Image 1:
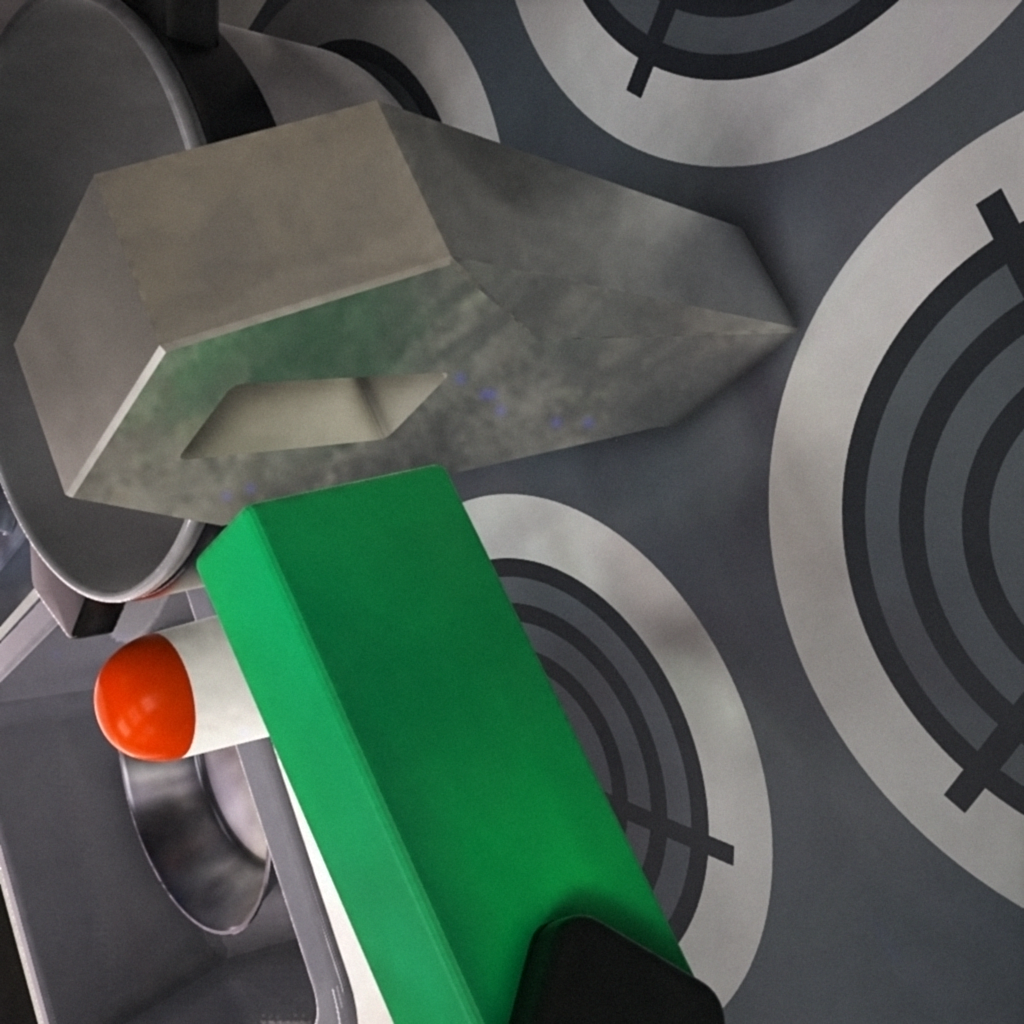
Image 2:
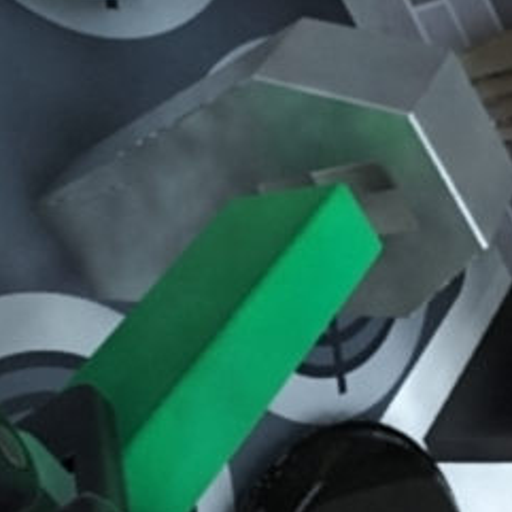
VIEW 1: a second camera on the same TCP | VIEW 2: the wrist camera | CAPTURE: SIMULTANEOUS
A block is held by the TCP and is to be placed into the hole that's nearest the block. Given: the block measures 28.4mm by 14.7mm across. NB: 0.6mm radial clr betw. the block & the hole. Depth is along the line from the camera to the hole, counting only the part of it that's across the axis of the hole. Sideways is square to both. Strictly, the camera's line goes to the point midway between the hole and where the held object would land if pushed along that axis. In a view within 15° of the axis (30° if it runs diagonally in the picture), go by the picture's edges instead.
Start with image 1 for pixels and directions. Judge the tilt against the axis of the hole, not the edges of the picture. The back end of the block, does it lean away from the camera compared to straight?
Yes
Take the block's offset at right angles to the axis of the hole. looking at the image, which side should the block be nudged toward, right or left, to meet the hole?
right
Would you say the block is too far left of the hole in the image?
Yes
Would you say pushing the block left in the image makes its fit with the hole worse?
Yes
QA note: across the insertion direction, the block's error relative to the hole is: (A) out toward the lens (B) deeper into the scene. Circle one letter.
B
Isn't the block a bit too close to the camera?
No
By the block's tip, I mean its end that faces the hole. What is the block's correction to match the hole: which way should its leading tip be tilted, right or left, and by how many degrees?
Right, 2 degrees
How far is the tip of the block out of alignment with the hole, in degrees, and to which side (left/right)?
2 degrees, left
